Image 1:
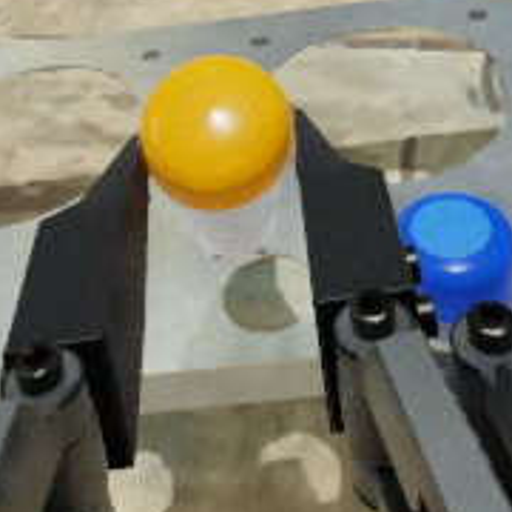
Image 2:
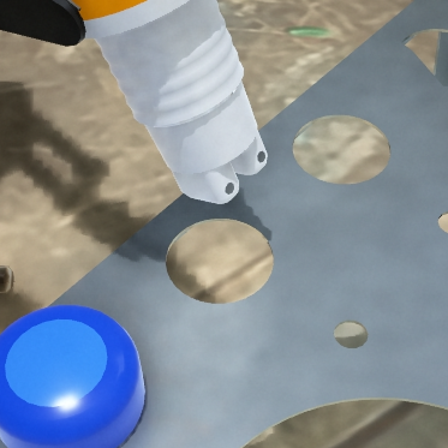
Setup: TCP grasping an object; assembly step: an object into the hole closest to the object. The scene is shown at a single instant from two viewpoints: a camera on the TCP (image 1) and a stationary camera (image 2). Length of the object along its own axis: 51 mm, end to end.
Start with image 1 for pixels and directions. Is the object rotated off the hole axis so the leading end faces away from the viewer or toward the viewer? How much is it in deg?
Away, 24°

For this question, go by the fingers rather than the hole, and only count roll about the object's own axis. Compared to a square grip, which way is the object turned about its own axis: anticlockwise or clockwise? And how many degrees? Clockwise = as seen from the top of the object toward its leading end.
Clockwise, 2°

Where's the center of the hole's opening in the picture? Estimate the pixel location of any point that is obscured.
(270, 291)

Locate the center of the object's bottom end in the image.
(238, 232)

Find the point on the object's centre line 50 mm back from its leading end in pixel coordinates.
(212, 112)

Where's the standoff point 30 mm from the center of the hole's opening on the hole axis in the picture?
(250, 183)

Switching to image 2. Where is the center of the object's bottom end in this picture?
(228, 182)

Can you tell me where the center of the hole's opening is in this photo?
(219, 259)

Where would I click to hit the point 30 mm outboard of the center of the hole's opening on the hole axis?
(215, 151)

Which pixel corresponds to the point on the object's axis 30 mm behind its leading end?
(163, 36)

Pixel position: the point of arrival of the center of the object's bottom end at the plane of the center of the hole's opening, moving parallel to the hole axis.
(229, 244)

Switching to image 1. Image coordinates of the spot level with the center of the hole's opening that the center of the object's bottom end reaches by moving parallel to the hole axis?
(251, 297)
